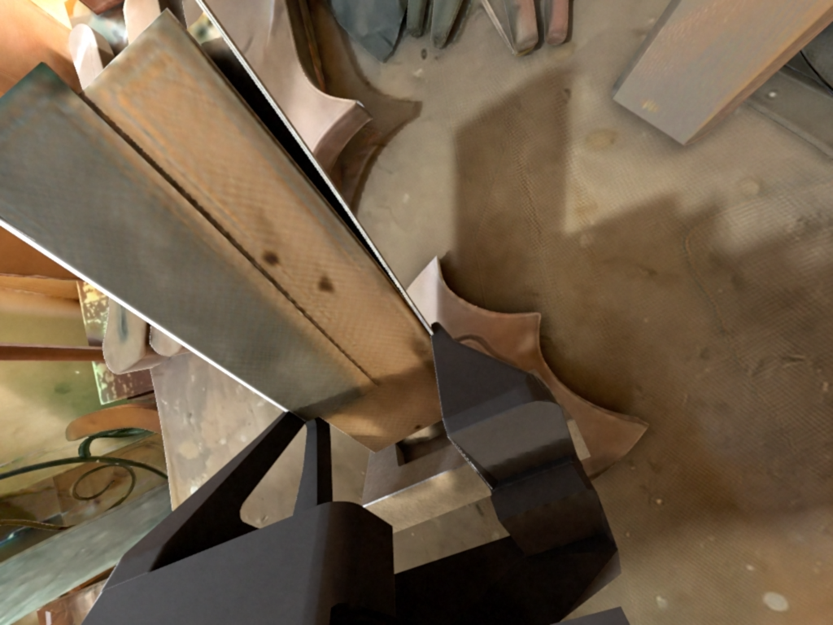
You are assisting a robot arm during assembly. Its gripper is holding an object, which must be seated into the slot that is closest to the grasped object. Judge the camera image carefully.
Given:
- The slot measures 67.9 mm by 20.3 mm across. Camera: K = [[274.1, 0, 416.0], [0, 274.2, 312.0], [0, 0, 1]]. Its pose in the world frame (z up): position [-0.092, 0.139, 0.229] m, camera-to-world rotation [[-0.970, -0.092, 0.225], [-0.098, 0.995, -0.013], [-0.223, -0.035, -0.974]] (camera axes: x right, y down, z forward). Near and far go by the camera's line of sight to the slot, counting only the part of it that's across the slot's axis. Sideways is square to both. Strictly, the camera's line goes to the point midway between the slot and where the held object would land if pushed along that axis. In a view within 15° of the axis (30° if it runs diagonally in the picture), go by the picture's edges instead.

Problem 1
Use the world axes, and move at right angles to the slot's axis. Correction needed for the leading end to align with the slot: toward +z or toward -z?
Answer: -z
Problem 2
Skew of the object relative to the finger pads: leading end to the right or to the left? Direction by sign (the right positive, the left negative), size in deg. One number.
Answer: +3
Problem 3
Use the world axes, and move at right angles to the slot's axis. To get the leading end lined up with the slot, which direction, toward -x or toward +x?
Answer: -x
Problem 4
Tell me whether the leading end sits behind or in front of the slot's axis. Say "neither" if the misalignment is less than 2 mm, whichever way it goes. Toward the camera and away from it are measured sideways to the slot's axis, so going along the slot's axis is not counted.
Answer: neither
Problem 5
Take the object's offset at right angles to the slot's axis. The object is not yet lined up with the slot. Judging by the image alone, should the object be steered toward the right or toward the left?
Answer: Toward the right
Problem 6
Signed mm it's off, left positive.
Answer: 6.1 mm
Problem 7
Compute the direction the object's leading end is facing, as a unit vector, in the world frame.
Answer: [-0.42, 0.61, -0.67]
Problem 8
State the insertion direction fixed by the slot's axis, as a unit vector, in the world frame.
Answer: [-0.48, 0.75, -0.45]
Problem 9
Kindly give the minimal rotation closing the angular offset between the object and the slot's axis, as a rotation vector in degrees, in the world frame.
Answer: [13, 8, -1]
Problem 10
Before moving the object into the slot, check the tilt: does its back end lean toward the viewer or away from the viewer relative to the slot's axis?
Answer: toward
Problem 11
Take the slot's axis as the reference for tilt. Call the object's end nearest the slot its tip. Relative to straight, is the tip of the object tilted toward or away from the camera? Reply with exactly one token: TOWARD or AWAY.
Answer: AWAY
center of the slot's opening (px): [445, 431]
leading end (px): [419, 415]
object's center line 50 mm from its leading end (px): [364, 362]
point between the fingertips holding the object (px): [375, 365]
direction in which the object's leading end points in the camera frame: [0.49, 0.67, 0.55]
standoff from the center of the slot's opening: 19.4 mm
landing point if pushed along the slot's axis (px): [436, 438]
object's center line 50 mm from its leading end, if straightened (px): [369, 343]
